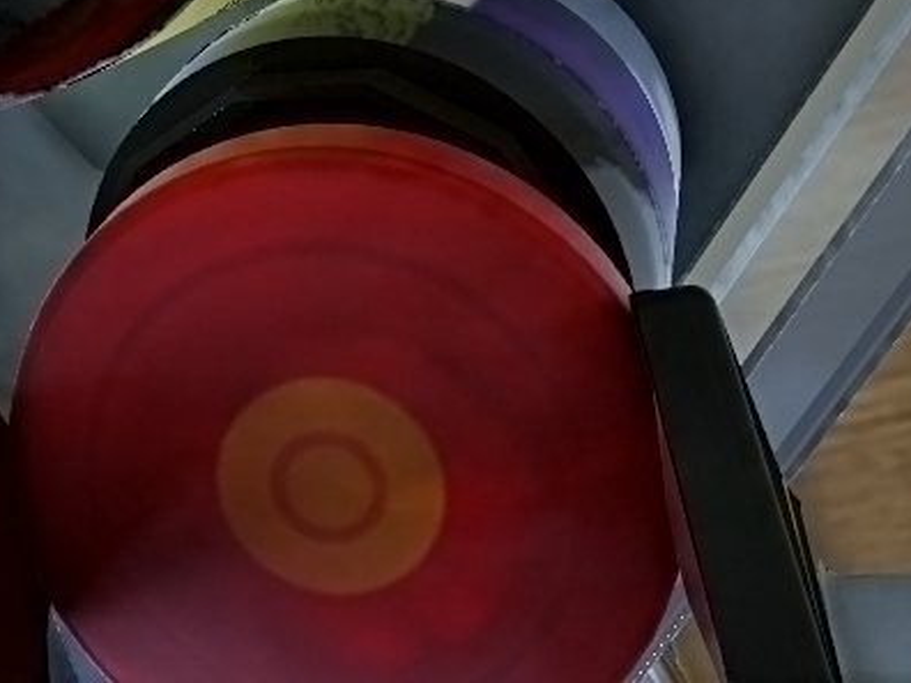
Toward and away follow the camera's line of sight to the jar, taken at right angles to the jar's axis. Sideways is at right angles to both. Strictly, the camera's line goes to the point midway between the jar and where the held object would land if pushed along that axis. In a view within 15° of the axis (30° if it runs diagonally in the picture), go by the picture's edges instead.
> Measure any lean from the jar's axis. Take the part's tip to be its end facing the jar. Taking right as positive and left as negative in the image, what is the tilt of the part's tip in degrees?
-6°

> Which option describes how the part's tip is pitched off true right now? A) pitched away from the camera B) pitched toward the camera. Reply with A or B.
A

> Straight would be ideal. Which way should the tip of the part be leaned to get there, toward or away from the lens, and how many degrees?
Toward the lens, 5°

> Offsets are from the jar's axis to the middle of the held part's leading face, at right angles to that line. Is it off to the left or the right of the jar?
right

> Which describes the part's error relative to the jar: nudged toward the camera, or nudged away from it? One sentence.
It's nudged away from the camera.

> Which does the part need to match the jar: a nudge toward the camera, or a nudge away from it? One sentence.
It needs a nudge toward the camera.

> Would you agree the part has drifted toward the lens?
No
